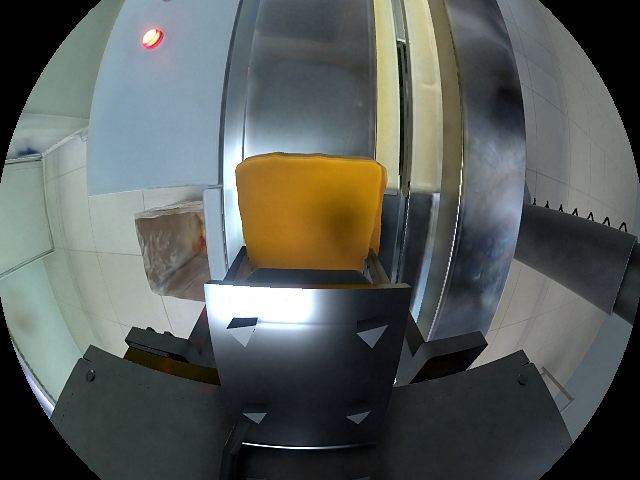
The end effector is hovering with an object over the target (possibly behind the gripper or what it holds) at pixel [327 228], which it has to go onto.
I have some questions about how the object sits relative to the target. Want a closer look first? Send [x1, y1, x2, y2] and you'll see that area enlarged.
[170, 110, 420, 360]
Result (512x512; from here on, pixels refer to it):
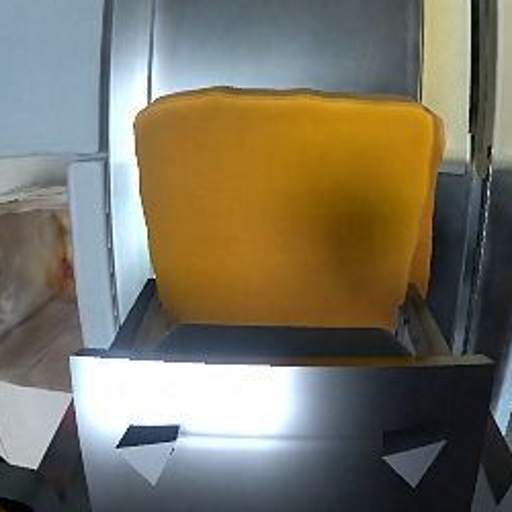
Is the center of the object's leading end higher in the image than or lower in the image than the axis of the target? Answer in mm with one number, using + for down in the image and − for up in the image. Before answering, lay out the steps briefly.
Leading end at (280, 238), target at (321, 242)
Gap along the axis ≈ 20.8 mm
Pushed straight on, it lands at (282, 224)
Its miss has a component of 19.0 px up in the image
Scale that way ≈ 3.08 px/mm
Offset = 19.0 / 3.08 = 6.2 mm
So: -6.2
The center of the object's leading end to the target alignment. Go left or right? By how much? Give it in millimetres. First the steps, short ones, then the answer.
Leading end at (280, 238), target at (321, 242)
Gap along the axis ≈ 20.8 mm
Pushed straight on, it lands at (282, 224)
Its miss has a component of 39.4 px left
Scale that way ≈ 3.15 px/mm
Offset = 39.4 / 3.15 = 12.5 mm
So: right, 12.5 mm
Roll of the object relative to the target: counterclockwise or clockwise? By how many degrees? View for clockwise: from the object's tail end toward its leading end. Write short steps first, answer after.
Across its leading end, its midline runs from (158, 234) to (402, 243)
Matched to the target, that would run from (158, 232) to (402, 245)
So it's rolled about 1° counterclockwise
So: counterclockwise, 1°
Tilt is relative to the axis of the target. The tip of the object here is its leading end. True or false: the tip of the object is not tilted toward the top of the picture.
False
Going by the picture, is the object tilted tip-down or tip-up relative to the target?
tip-up
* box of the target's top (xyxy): [204, 100, 446, 372]
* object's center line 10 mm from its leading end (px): (280, 256)
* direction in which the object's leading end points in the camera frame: [-0.04, -0.51, 0.86]
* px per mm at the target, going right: 3.1
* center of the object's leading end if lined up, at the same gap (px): (326, 259)
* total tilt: 15°
